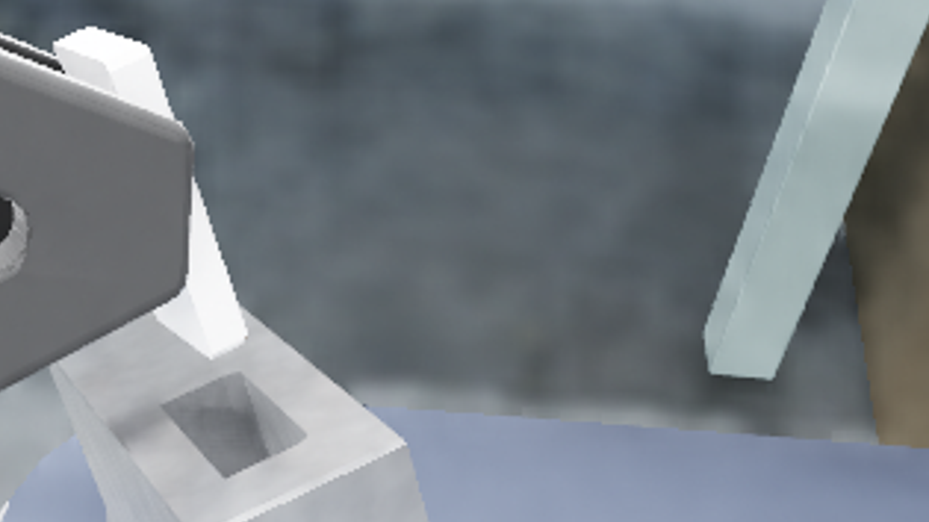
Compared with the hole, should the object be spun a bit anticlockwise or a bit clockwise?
clockwise

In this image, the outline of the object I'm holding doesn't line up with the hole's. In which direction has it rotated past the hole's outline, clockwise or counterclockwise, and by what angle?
Counterclockwise, 4°.

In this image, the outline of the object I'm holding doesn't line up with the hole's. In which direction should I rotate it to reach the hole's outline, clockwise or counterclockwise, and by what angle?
Clockwise, 4°.

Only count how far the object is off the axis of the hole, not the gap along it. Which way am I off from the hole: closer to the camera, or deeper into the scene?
Deeper into the scene.

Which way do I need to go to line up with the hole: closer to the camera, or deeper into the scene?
Closer to the camera.

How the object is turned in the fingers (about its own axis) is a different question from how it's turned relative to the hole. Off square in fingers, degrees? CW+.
-5°

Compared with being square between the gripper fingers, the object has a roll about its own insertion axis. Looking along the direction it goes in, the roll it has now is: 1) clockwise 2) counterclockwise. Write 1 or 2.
2
